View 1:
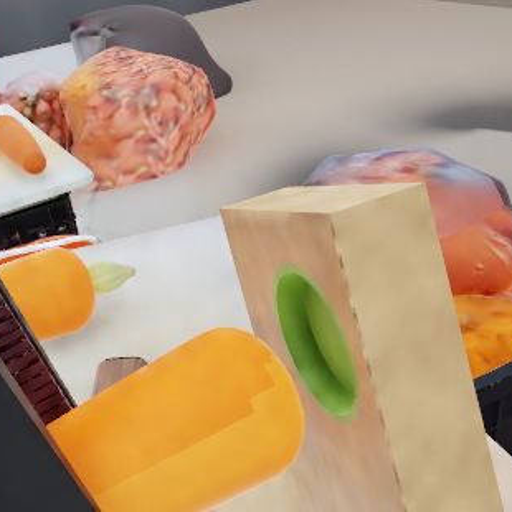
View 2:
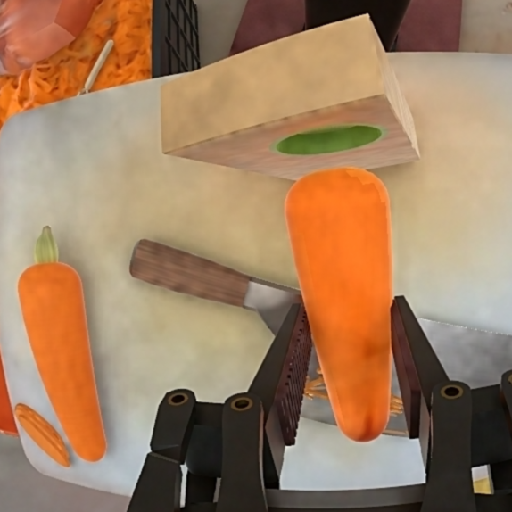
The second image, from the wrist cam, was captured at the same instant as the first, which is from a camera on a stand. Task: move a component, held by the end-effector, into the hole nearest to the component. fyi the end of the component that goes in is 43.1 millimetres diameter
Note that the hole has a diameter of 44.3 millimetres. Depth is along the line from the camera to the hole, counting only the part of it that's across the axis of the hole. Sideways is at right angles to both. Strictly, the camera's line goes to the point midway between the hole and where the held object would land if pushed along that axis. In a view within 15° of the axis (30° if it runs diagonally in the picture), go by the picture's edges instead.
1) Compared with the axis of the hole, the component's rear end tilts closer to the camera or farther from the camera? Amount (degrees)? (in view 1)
farther, 6°

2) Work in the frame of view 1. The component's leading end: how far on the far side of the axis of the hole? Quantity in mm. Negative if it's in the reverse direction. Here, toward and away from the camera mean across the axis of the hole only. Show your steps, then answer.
View 1: leading end at x=285, y=378, hole at x=312, y=342
View 2: leading end at x=332, y=168, hole at x=329, y=141
Let g be the gap along the axis, d the offset away from view 1's camera, and s the offset downward in view 1
s ≈ 6.7 mm
In view 1 it looks 11.4 mm out along the axis: 0.93 g + 0.36 d - 0.01 s = 11.4
In view 2 it looks -0.3 mm across the axis (right is positive): -0.79 d + 0.62 s = -0.3
Solving: g = 10.1 mm, d = 5.6 mm
=> +5.6

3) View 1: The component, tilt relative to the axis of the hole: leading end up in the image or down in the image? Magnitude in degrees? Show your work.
Leading end at x=285, y=378
50 mm back along its center line: x=134, y=458
If it were straight, that would be at x=127, y=441
The difference has a component of 19.0 px down in the image
At about 3.69 px/mm, that's 19.0 / 3.69 = 5.1 mm
Its rear end leans asin(5.1 / 50) = 6° that way, so its leading end points up in the image
=> up, 6°
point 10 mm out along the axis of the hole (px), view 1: x=282, y=354
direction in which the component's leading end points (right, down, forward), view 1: [0.89, -0.41, 0.19]
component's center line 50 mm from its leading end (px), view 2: x=346, y=279
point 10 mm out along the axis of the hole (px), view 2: x=332, y=165
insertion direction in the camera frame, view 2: [-0.14, -0.99, 0.08]
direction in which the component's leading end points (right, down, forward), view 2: [-0.13, -0.99, -0.07]
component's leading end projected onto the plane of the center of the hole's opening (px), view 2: x=329, y=146
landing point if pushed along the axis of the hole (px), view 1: x=314, y=366
